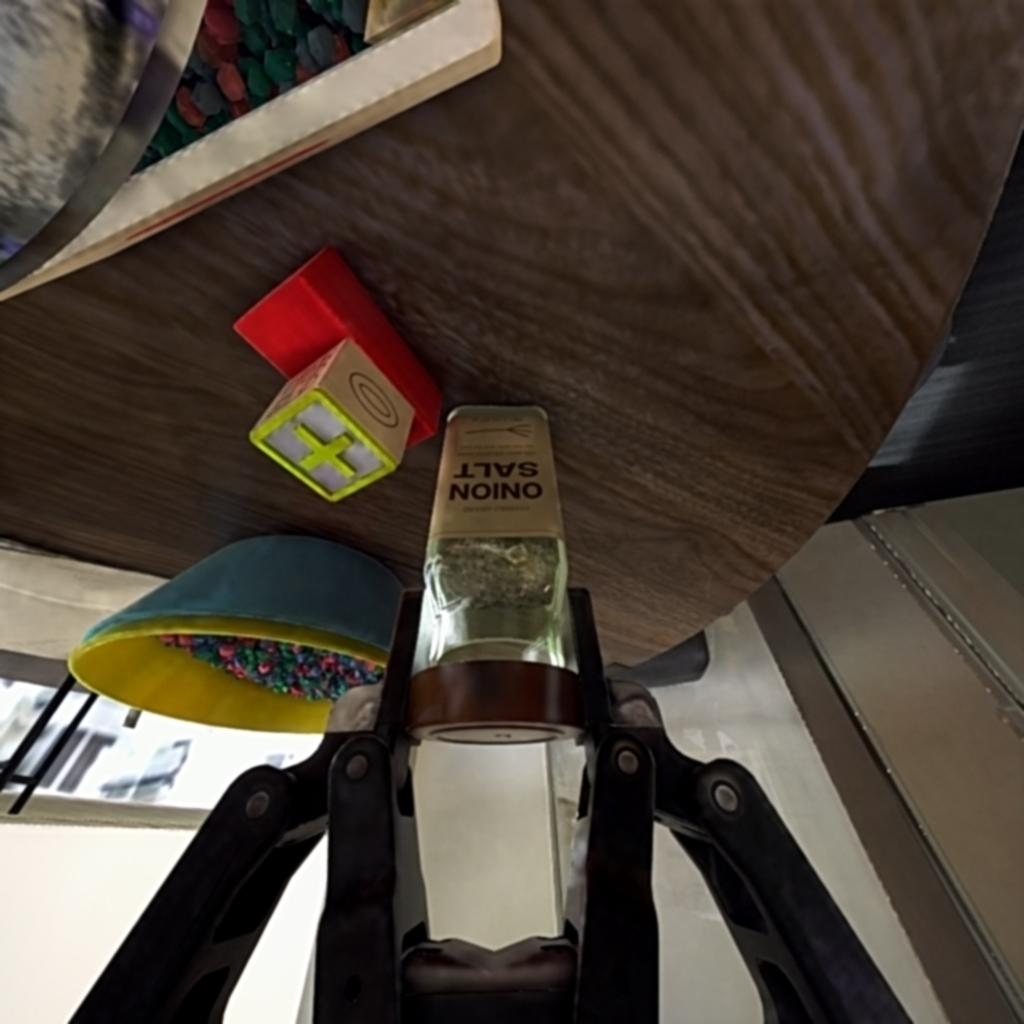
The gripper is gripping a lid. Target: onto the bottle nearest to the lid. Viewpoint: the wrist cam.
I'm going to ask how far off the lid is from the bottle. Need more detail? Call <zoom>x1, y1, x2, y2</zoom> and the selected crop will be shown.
<zoom>320, 510, 620, 810</zoom>
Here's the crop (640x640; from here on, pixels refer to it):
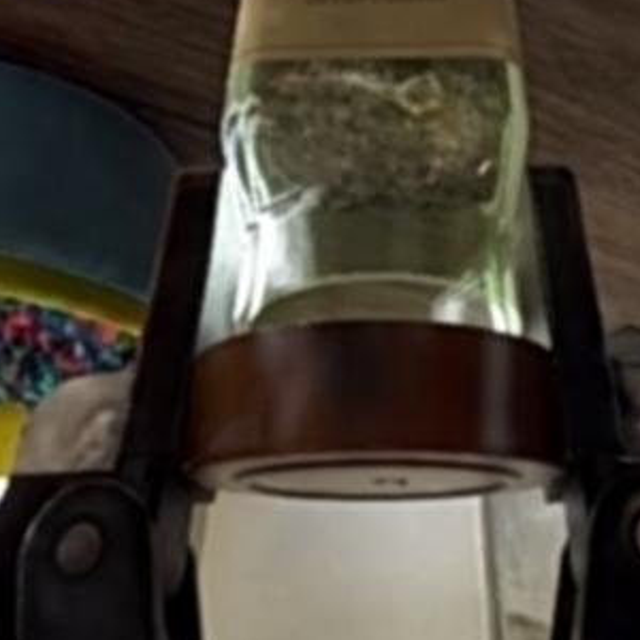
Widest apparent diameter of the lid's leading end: 364 px
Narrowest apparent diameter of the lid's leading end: 87 px
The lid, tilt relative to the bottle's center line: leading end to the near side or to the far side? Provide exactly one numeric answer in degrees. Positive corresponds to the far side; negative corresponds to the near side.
-5
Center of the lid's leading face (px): (379, 369)
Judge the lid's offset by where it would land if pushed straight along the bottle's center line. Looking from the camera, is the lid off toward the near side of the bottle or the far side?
Near side
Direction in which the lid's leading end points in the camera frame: [-0.01, -0.80, 0.60]
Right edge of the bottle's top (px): (522, 332)
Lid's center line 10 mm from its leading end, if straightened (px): (378, 458)
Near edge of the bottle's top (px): (379, 272)
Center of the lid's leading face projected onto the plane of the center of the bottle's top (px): (379, 321)
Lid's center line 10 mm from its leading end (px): (378, 460)
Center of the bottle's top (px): (378, 333)
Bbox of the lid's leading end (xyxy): [195, 318, 558, 405]
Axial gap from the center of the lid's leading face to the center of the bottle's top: 6 mm
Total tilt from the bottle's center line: 5 degrees
